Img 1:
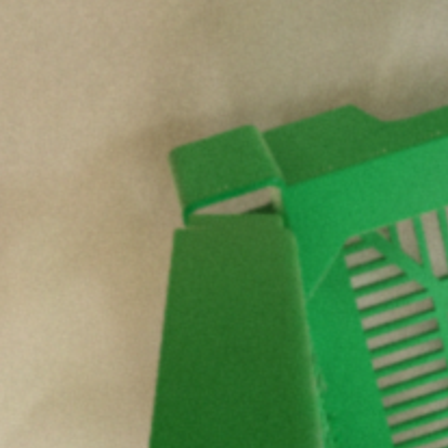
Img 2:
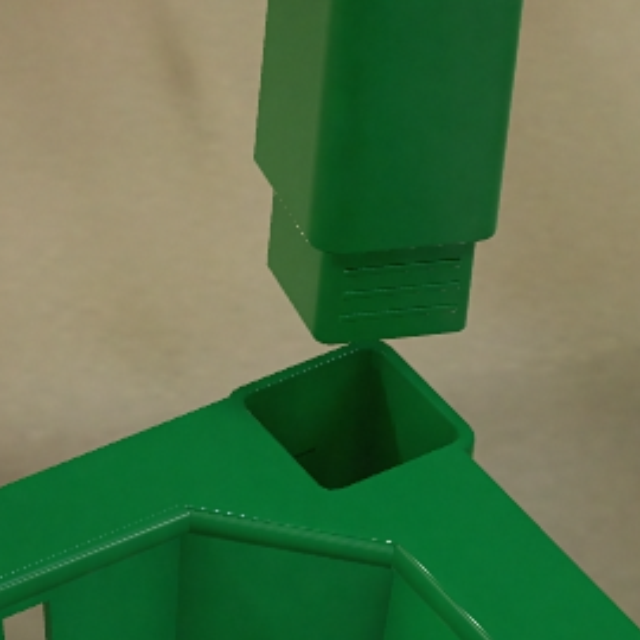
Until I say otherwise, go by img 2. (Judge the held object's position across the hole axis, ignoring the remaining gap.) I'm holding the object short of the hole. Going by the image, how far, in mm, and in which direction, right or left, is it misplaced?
0.8 mm, right
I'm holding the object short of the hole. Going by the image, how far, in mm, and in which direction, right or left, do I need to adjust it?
0.8 mm, left
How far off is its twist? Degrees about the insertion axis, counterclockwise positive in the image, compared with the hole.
-15.2
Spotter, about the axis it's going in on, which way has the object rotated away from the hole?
Clockwise
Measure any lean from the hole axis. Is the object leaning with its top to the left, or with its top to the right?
Top to the right
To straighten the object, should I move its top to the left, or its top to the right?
Top to the left
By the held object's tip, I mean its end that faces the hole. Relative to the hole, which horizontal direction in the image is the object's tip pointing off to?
Left
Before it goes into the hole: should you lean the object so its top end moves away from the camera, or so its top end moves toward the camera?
toward
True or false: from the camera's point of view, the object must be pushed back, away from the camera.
False
